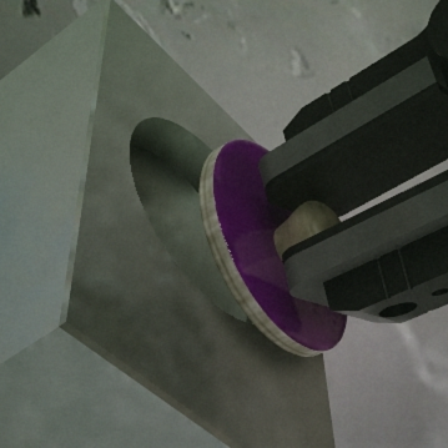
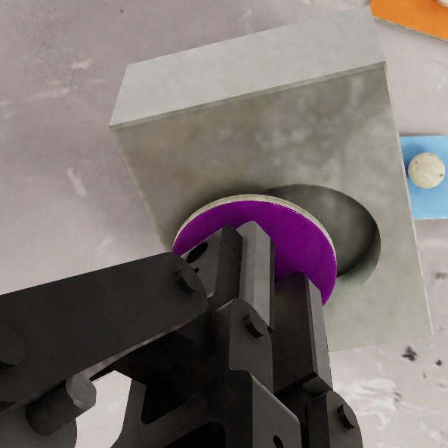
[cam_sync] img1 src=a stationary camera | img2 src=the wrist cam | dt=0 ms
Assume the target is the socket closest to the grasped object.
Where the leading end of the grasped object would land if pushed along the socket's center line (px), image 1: (249, 262)
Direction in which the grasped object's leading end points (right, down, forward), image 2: [0.08, -0.52, 0.85]
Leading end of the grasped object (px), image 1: (270, 249)
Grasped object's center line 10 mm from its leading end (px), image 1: (315, 227)
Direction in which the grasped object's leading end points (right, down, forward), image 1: [-0.80, 0.40, 0.45]
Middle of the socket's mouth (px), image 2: (297, 250)
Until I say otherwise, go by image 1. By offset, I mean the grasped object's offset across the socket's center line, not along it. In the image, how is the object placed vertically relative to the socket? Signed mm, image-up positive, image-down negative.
-10.7 mm
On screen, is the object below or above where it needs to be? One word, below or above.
below
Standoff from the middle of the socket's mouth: 5.1 mm
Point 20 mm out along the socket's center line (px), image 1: (298, 162)
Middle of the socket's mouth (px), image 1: (211, 218)
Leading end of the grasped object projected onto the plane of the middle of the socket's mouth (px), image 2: (253, 250)
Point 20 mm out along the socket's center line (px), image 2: (300, 305)
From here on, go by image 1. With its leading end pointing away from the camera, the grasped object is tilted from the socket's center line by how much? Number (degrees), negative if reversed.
+4
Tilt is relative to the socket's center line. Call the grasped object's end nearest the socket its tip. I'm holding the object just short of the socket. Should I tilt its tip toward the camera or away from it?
Toward the camera.
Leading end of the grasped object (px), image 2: (253, 263)
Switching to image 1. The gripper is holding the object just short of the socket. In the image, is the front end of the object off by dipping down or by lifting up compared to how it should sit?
up
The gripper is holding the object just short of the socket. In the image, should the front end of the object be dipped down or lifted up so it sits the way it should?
down
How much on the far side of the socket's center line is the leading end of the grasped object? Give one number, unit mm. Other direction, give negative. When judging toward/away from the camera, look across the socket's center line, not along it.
+4.0
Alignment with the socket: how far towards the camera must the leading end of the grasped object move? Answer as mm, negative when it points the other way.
+4.0
